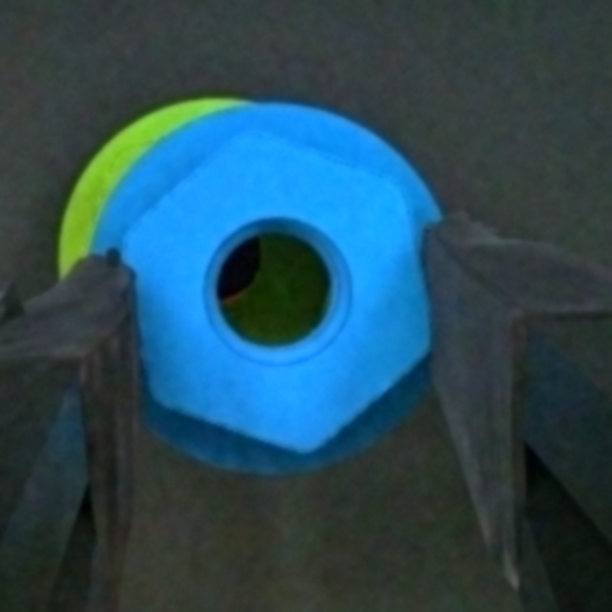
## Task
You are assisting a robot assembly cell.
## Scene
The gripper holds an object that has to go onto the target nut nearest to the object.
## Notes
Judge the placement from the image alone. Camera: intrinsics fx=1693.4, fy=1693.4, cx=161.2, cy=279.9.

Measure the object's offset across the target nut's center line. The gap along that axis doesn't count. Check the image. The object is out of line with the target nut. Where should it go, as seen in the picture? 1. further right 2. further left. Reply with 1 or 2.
2
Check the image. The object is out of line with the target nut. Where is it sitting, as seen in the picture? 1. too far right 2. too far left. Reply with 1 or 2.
1
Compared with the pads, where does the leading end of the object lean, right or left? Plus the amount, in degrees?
0°
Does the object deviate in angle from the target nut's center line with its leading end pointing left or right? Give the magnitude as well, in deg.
Left, 4°
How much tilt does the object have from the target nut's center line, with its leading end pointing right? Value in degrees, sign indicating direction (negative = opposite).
-4
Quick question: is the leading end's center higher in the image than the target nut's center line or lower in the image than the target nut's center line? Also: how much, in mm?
Lower, 3.6 mm
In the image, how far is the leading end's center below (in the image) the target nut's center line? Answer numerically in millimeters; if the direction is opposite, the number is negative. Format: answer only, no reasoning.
3.6
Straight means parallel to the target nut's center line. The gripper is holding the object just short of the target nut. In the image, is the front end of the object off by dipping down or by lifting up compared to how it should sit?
up
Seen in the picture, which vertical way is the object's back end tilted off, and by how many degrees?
Down, 2°
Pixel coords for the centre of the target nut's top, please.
[209, 254]
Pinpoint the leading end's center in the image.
[270, 288]
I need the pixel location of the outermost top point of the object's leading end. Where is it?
[270, 104]
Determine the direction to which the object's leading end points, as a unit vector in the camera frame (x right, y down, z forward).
[0.01, -0.02, 1.00]
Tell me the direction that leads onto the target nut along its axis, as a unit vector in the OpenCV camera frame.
[0.09, 0.02, 1.00]
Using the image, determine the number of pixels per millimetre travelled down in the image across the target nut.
10.0
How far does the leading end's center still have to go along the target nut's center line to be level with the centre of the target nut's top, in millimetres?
Hard to tell when looking along the axis: roughly 3 to 21 mm. A side view would settle it.
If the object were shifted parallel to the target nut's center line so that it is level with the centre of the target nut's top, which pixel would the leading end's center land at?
[273, 290]
